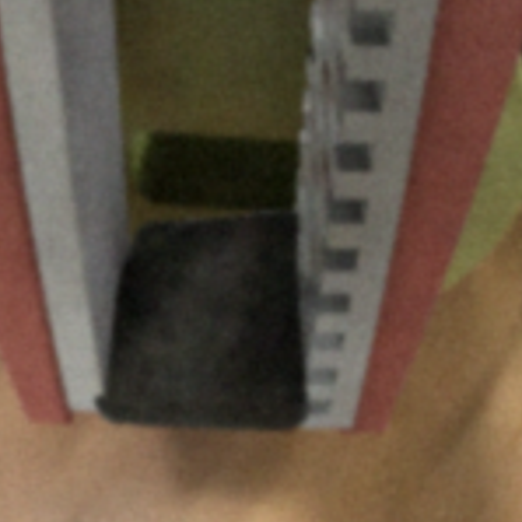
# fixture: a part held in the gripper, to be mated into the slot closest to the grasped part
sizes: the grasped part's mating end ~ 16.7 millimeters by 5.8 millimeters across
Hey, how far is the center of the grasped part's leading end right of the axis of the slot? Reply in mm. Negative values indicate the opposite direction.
-0.7
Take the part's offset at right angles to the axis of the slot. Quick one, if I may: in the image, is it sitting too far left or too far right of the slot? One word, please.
left
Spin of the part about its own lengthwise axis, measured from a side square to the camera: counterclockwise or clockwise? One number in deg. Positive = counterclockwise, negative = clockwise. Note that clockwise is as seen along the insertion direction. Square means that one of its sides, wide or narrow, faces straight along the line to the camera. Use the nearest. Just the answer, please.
14
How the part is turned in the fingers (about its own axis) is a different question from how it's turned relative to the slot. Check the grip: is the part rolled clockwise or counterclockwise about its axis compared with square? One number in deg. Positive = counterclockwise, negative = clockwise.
9
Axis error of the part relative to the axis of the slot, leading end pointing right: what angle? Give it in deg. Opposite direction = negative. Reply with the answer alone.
0
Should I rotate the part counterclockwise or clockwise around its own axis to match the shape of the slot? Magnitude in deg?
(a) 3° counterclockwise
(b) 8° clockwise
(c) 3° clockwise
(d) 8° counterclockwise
b
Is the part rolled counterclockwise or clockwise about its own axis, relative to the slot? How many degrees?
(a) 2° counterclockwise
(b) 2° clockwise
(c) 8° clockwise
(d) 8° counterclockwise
d
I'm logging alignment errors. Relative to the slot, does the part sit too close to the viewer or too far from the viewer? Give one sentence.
It sits too close to the viewer.
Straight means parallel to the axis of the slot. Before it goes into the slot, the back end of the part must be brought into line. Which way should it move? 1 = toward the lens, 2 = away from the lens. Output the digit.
2
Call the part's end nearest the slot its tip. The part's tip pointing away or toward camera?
away
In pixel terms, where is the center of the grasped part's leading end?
(221,225)
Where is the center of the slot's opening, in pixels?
(236,175)
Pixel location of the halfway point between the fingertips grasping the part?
(208,334)
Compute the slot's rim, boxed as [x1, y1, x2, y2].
[130, 130, 343, 216]
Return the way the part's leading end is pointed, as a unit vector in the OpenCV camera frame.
[0.08, -0.53, 0.84]
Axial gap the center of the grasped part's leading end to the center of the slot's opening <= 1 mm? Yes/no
No
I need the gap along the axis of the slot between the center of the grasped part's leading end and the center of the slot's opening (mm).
8.2
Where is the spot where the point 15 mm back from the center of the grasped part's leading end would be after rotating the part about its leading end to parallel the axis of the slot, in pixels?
(200,363)
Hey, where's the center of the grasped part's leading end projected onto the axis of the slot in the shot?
(227,237)
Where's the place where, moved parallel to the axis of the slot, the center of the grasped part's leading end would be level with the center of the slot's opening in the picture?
(231,163)
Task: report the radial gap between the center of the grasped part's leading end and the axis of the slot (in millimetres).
1.7
